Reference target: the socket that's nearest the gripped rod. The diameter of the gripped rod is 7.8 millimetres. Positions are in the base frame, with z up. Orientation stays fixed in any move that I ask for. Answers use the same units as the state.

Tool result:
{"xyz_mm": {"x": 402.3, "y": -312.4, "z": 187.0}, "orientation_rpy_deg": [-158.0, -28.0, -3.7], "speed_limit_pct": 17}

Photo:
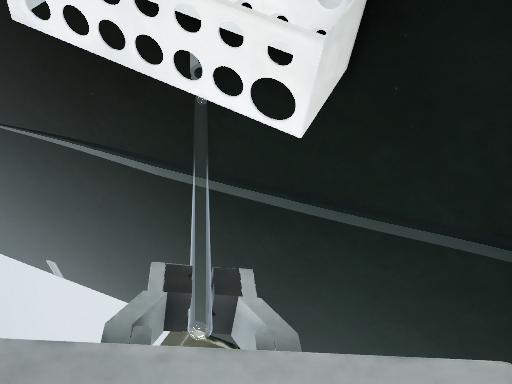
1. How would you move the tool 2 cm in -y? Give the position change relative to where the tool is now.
{"x": 0.0, "y": -20.0, "z": 0.0}
